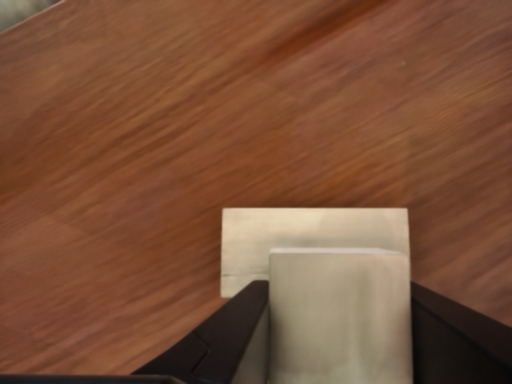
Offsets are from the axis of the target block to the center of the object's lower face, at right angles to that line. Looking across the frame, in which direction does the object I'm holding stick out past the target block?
To the right.

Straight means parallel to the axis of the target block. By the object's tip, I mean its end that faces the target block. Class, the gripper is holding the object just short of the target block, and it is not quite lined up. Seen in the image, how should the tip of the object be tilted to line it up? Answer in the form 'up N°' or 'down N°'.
down 5°

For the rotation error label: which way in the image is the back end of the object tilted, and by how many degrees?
Right, 2°

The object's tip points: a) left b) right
a

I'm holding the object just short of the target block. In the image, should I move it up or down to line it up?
up
